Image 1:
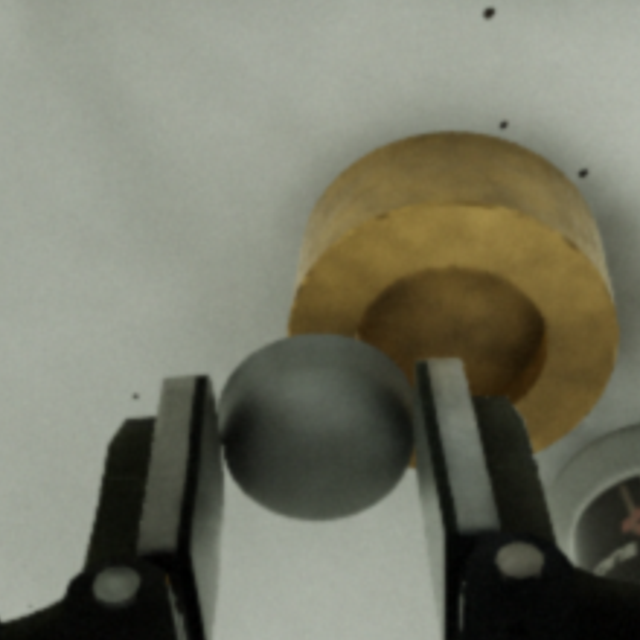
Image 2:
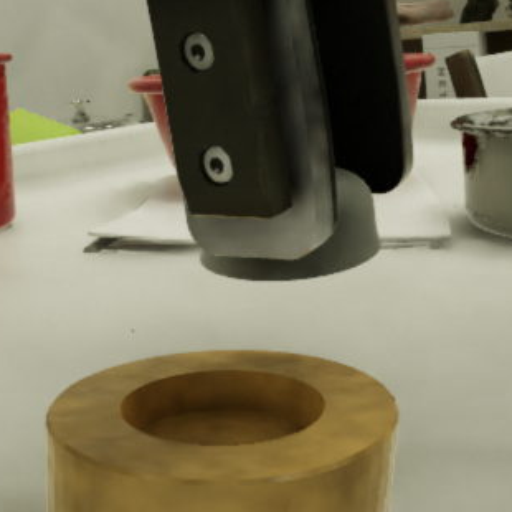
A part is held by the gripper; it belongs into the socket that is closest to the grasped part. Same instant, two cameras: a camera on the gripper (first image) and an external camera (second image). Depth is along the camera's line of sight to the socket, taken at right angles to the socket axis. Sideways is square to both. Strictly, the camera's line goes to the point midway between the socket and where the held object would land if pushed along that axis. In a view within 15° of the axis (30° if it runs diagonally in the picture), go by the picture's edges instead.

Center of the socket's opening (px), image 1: x=450, y=348
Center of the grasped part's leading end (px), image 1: x=317, y=415
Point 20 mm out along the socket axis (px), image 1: x=452, y=425
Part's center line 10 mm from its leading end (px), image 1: x=318, y=458
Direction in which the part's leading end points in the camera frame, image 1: [-0.03, -0.55, 0.84]
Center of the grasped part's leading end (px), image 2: x=290, y=249
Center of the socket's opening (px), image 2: x=222, y=404
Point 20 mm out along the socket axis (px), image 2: x=222, y=268
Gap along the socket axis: 18.7 mm
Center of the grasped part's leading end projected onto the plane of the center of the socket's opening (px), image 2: x=289, y=365
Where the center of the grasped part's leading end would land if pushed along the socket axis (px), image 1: x=325, y=345
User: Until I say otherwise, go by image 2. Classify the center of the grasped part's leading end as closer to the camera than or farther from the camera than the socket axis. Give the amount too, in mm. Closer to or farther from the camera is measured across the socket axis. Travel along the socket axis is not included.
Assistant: 17.3 mm farther
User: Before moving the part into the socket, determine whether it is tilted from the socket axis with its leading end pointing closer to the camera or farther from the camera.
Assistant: Farther
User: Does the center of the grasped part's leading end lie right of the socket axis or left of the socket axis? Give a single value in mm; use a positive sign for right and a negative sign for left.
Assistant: 10.5
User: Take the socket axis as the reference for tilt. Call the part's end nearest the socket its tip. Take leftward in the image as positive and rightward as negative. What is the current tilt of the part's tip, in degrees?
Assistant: -3°
